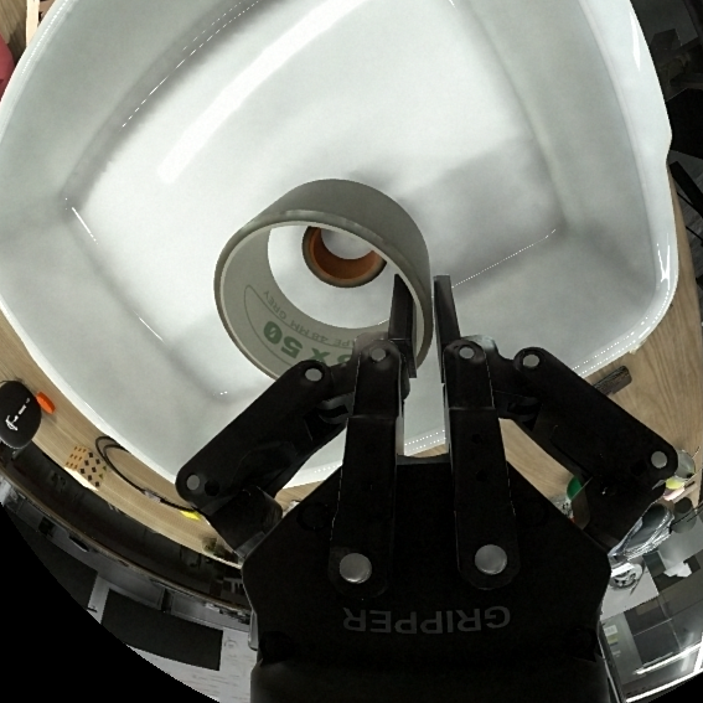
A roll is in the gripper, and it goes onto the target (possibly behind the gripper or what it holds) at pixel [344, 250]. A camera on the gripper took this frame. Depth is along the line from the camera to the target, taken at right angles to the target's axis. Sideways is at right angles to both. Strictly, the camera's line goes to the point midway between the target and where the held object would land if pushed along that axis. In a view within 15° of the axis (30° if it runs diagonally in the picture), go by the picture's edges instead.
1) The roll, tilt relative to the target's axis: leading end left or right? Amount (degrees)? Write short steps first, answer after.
Leading end at (340, 265)
30 mm back along its center line: (326, 297)
If it were straight, that would be at (332, 298)
The difference has a component of 5.5 px left
At about 2.4 px/mm, that's 5.5 / 2.4 = 2.3 mm
Its tail end leans asin(2.3 / 30) = 4° that way, so its leading end points right
So: right, 4 degrees

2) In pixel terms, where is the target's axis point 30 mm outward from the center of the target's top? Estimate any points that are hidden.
(337, 278)

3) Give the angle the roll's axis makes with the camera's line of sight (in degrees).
29 degrees

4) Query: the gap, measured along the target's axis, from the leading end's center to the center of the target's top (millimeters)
16.1 mm

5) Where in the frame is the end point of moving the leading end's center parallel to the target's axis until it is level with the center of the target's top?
(344, 251)

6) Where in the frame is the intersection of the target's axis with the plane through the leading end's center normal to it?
(340, 264)
